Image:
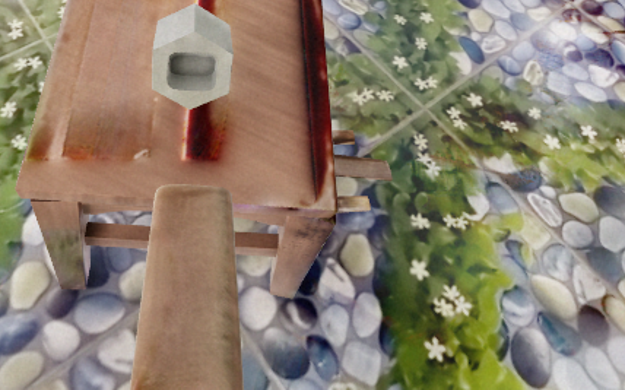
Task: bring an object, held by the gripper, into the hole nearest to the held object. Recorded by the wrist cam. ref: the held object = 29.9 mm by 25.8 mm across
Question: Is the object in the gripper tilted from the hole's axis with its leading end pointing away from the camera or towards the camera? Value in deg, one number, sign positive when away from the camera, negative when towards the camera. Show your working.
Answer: If it were straight, the object would be seen about 44° from end-on
It's seen about 44° from end-on
Its tail end leans 44 - 44 = 0°
Final answer: 0
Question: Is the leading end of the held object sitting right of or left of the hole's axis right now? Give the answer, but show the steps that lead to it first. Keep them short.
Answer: Leading end at (193, 204), hole at (192, 72)
Gap along the axis ≈ 126.0 mm
Pushed straight in, it lands at (194, 58)
Its miss has a component of 2.7 px right
Scale that way ≈ 1.62 px/mm
Offset = 2.7 / 1.62 = 1.7 mm
Final answer: right
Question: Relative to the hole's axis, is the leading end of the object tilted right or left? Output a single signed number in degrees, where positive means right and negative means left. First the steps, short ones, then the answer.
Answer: Leading end at (193, 204)
50 mm back along its center line: (189, 319)
If it were straight, that would be at (191, 320)
The difference has a component of 2.4 px left
At about 3.25 px/mm, that's 2.4 / 3.25 = 0.7 mm
Its tail end leans asin(0.7 / 50) = 1° that way, so its leading end points right
Final answer: 1
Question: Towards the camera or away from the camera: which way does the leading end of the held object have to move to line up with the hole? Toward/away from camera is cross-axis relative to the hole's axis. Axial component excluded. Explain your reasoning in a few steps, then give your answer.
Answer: Leading end at (193, 204), hole at (192, 72)
Gap along the axis ≈ 126.0 mm
Pushed straight in, it lands at (194, 58)
Its miss has a component of 13.8 px towards the camera
Scale that way ≈ 1.43 px/mm
Offset = 13.8 / 1.43 = 9.7 mm
Final answer: away
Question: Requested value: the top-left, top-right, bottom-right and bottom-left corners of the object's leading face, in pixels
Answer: (159, 180), (229, 184), (224, 227), (158, 224)
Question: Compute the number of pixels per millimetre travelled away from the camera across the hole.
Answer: 1.4
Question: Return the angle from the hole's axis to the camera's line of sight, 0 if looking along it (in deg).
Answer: 29 deg
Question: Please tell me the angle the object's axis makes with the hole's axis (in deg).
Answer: 1 deg
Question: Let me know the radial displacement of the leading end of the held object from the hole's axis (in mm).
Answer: 9.8 mm
